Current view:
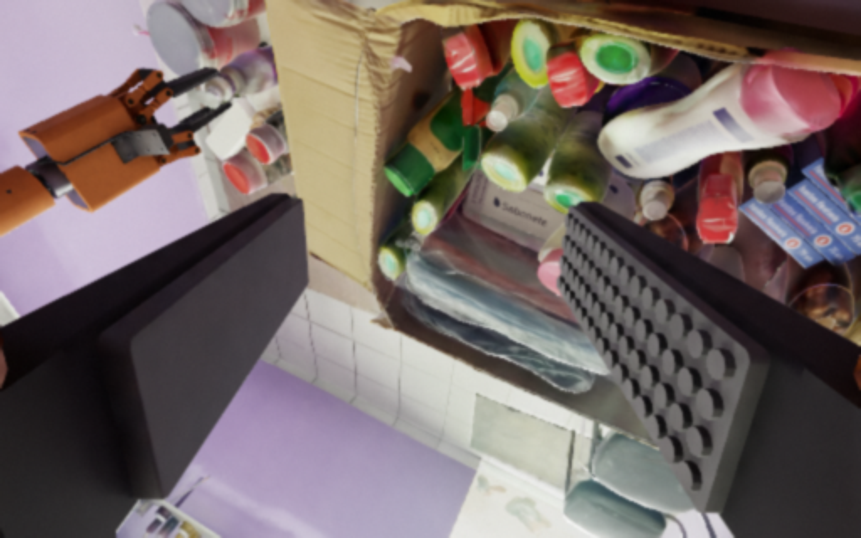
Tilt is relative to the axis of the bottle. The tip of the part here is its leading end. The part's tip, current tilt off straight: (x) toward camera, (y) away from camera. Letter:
y
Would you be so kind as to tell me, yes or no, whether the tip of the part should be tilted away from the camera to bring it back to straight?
No
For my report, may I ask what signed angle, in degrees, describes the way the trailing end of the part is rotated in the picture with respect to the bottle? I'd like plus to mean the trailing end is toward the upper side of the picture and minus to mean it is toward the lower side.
-14°
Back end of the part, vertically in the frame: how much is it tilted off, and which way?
14°, down
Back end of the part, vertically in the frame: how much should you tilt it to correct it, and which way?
14°, up
